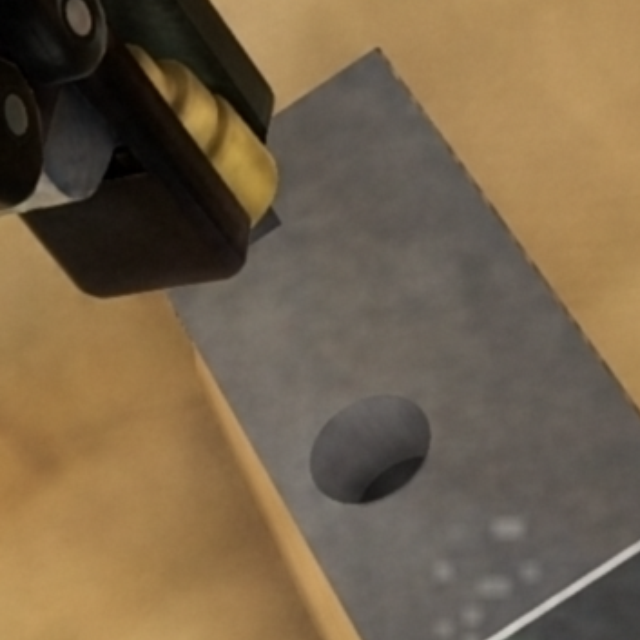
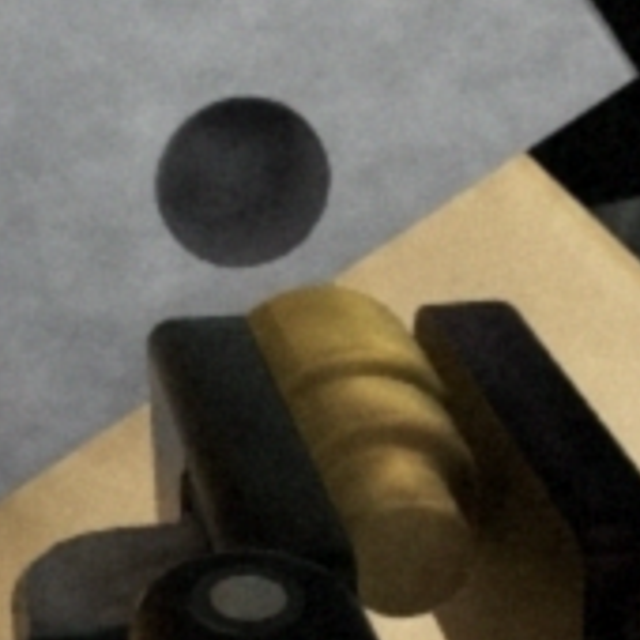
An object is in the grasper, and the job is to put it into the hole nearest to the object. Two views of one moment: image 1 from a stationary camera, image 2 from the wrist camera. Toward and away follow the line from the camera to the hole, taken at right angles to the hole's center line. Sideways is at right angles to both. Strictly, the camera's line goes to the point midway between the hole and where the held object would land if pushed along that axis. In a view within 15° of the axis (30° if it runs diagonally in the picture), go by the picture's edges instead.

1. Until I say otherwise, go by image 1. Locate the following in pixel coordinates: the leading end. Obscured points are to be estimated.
[219, 199]
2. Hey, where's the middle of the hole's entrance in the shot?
[369, 448]
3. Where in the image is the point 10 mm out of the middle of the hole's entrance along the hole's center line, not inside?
[337, 405]
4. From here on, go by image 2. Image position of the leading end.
[313, 382]
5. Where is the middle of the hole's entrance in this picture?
[242, 183]
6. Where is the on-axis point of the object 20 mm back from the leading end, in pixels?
[389, 524]
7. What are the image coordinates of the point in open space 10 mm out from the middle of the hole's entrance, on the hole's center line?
[266, 218]
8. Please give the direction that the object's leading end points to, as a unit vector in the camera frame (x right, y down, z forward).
[-0.04, -0.29, 0.96]
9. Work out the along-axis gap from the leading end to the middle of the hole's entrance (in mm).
46.3 mm
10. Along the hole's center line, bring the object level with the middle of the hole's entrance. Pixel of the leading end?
[191, 183]
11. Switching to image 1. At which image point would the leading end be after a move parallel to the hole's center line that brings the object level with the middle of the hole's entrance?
[375, 417]
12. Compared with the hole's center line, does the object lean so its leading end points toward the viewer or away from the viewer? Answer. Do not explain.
toward
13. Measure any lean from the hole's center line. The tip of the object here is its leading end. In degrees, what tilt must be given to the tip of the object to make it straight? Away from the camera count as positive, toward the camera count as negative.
+2°
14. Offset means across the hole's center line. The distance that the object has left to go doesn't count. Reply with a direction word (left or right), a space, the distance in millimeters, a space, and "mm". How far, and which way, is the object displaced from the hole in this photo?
right 3.0 mm
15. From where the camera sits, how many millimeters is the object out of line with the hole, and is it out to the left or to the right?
3.0 mm, to the right
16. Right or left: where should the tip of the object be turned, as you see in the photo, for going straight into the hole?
left
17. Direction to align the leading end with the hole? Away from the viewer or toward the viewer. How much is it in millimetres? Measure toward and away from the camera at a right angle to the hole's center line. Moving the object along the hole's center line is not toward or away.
toward, 3.6 mm
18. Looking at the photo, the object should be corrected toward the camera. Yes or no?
Yes
